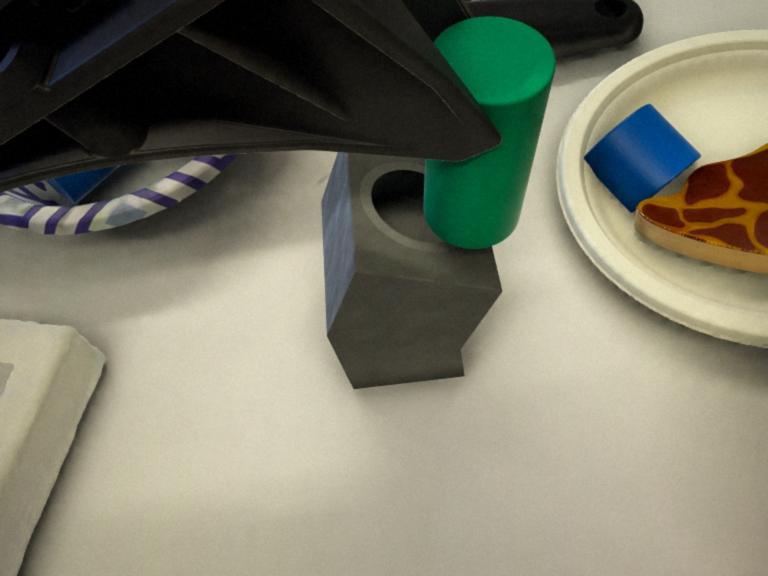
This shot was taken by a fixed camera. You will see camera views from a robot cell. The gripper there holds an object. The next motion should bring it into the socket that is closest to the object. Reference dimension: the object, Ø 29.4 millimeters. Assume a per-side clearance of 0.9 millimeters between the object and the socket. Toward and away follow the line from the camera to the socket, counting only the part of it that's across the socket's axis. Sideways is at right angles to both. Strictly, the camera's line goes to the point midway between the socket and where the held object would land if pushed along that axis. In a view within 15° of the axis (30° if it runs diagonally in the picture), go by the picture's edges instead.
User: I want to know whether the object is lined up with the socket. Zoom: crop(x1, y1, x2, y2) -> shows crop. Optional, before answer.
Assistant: crop(338, 0, 768, 430)
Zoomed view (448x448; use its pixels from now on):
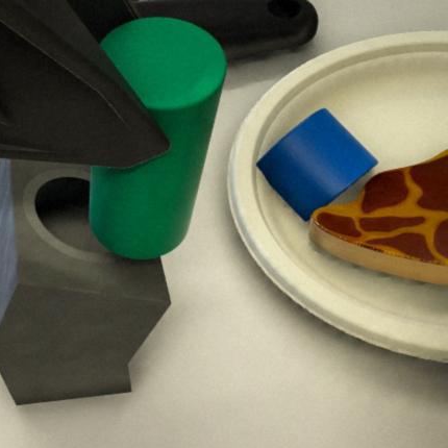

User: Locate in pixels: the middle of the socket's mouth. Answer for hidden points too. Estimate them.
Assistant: [83, 213]

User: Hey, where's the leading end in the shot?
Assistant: [139, 218]

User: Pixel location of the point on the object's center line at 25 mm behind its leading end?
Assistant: [146, 161]

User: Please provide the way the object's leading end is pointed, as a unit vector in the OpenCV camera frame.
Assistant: [0.03, 0.50, 0.87]

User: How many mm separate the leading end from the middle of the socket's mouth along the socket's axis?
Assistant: 9.6 mm

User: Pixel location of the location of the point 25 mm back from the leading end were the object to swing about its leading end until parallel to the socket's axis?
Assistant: [176, 154]

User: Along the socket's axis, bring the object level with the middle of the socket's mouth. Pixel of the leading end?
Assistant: [126, 239]

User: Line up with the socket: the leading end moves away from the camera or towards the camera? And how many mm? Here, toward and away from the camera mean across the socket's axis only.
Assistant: 1.4 mm away

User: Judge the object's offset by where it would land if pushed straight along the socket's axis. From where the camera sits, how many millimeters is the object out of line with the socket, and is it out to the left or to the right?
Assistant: 15.2 mm, to the right

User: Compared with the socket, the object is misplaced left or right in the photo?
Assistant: Right

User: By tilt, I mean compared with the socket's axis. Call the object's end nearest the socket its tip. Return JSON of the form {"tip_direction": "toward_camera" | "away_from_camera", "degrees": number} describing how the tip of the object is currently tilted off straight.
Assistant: {"tip_direction": "away_from_camera", "degrees": 16}

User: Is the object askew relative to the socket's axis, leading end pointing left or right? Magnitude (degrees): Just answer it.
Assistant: 14° right

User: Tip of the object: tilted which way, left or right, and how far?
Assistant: 14° to the right
